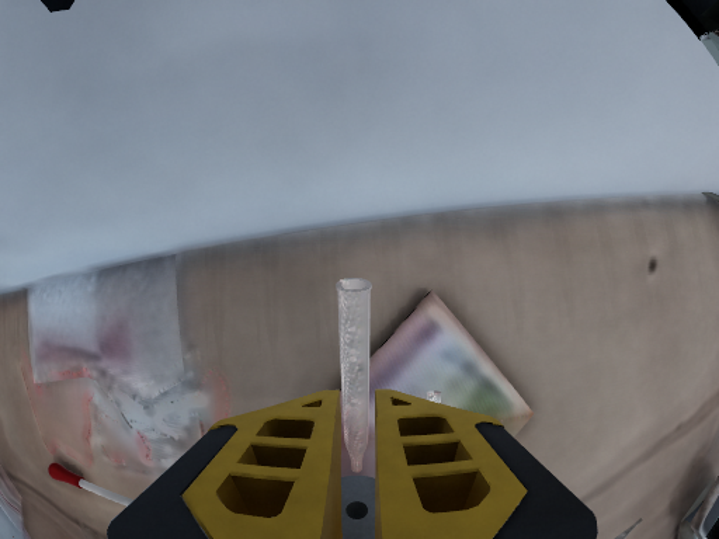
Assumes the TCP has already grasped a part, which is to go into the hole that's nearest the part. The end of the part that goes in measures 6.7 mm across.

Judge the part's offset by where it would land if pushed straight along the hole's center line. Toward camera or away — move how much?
2.2 mm away from the camera.
